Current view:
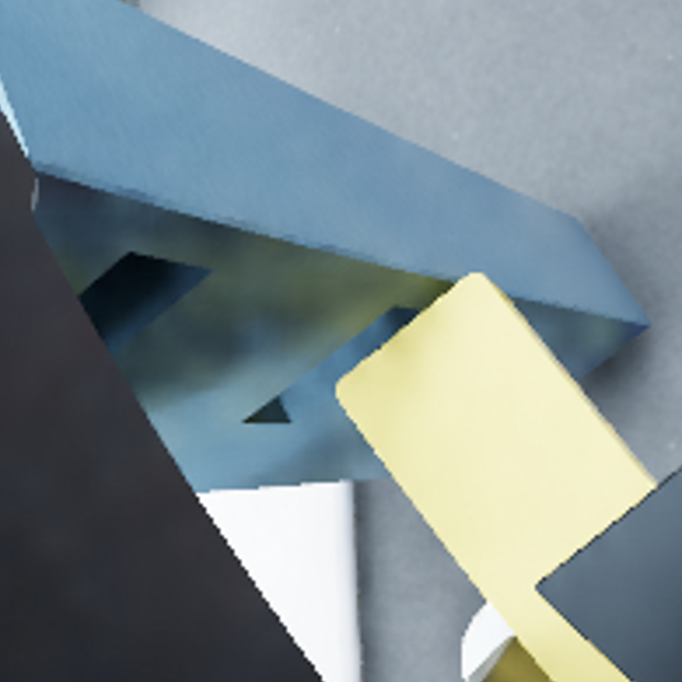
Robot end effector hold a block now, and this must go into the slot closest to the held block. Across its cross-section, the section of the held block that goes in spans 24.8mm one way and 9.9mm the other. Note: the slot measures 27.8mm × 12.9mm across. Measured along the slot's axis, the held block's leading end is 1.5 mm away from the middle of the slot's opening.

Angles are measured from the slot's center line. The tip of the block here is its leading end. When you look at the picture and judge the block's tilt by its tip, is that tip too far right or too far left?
The tip is too far left.

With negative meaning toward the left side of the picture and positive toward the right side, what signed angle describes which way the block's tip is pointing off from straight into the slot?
-5.1°

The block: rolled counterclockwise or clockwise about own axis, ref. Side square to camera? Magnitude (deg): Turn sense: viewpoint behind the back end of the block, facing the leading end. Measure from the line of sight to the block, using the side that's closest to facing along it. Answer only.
8.2° counterclockwise

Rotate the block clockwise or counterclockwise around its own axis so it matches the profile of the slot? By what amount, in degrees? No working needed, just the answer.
10.7° counterclockwise

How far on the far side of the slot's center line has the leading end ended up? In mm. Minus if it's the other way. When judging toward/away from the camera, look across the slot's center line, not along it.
-2.6

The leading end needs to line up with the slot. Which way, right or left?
Left

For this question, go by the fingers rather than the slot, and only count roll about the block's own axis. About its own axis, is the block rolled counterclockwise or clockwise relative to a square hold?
Clockwise

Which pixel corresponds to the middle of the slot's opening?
(339, 369)

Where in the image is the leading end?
(413, 332)

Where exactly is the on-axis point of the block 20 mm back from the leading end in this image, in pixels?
(505, 451)

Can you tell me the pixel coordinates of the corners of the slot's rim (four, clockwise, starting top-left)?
(240, 423), (394, 305), (438, 313), (292, 423)

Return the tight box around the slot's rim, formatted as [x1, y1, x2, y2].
[240, 305, 438, 423]

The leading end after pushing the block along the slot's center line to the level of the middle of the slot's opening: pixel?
(407, 322)

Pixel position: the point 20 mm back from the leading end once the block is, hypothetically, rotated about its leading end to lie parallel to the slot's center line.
(493, 458)
